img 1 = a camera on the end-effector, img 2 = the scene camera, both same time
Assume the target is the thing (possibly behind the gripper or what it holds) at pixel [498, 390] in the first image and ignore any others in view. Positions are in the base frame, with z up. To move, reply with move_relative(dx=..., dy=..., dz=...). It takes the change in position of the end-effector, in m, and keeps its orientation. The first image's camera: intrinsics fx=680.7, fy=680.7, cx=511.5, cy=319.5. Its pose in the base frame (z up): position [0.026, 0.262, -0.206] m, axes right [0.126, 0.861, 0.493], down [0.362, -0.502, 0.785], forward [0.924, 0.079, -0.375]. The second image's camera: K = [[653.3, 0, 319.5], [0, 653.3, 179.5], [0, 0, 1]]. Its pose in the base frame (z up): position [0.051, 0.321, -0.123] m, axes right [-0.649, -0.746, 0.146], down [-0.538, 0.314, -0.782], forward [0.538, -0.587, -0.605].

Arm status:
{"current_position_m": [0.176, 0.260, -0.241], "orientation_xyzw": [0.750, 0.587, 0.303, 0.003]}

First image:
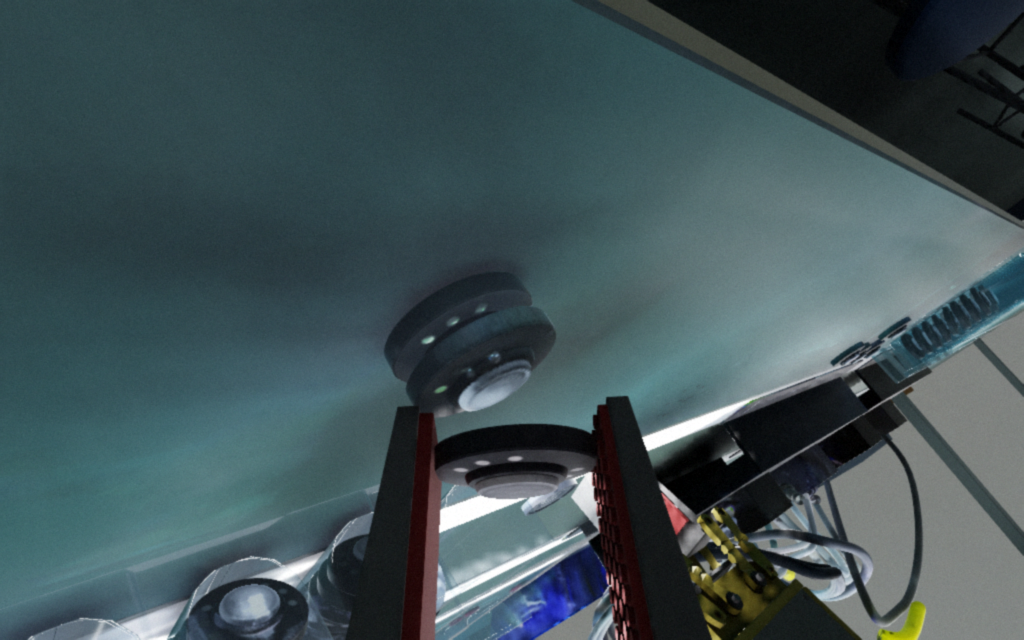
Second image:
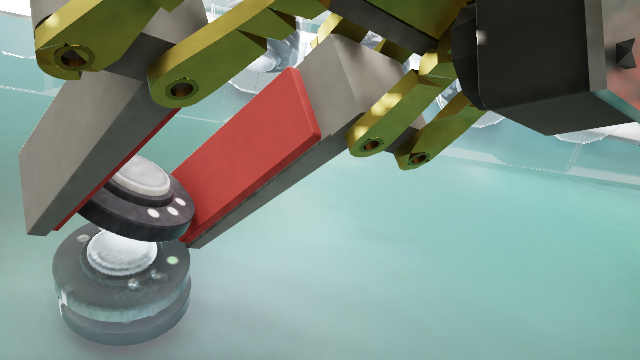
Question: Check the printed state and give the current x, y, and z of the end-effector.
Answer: [0.176, 0.260, -0.241]
